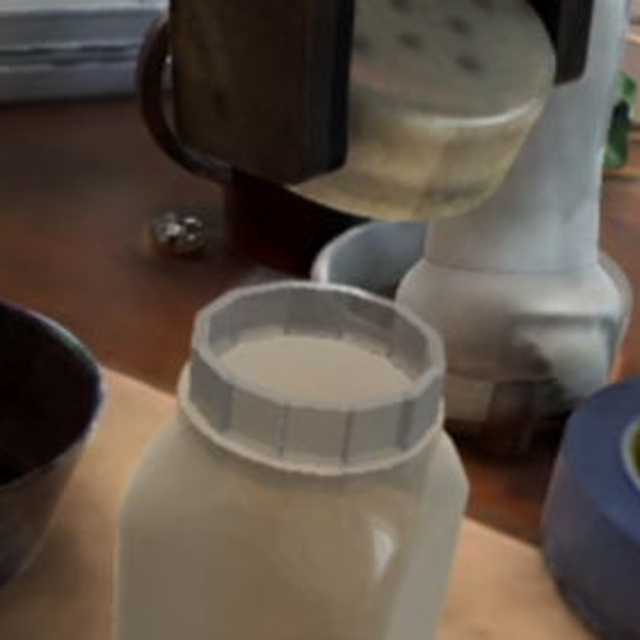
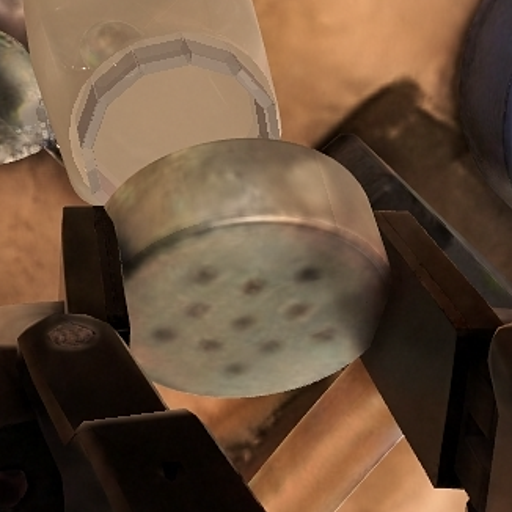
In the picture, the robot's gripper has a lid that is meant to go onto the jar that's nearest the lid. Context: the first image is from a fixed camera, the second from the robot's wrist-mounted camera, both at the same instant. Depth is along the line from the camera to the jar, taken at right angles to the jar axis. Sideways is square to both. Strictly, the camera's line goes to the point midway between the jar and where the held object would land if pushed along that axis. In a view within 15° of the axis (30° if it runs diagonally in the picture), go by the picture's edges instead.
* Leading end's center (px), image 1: [352, 113]
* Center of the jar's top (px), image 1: [318, 340]
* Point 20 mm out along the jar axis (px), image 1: [336, 205]
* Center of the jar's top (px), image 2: [182, 149]
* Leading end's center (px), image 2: [230, 233]
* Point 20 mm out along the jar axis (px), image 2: [203, 201]
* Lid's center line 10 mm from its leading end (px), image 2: [239, 285]
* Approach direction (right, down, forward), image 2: [-0.06, -0.35, 0.94]
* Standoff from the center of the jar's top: 0.032 m
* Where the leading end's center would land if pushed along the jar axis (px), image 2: [191, 145]
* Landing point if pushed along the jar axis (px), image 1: [323, 334]
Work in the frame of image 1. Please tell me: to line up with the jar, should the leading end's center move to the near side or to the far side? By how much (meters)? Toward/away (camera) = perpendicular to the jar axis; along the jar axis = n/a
0.002 m to the near side
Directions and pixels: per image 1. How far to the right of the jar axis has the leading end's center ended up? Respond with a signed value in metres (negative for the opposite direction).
0.001
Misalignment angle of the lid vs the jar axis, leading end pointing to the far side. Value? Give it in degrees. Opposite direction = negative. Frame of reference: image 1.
14
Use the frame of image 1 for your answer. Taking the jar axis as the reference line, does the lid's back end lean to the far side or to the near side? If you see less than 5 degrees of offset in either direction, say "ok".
Near side
